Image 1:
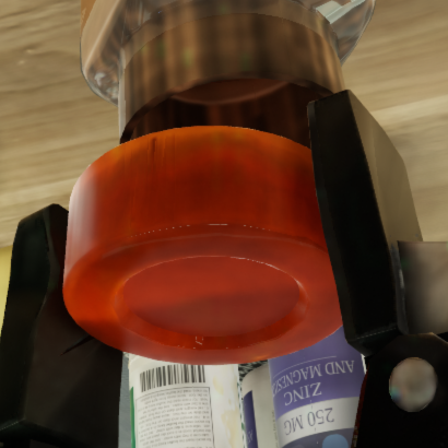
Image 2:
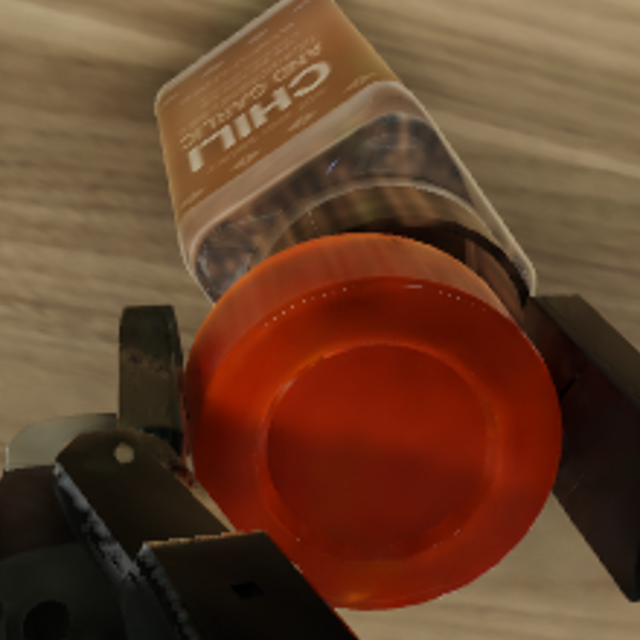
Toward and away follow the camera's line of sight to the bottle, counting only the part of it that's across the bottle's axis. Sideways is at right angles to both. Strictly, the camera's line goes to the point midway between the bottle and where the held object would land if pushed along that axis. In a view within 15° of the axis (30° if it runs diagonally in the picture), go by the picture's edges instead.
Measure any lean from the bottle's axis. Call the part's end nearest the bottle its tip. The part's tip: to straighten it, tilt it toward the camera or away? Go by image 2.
Toward, by 6°.

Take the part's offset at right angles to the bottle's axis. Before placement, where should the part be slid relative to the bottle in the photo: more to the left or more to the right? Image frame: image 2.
It should be slid more to the right.

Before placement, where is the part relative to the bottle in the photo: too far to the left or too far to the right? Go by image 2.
It's too far to the left.

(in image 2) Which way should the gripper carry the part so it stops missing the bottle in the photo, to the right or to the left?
It should carry it to the right.
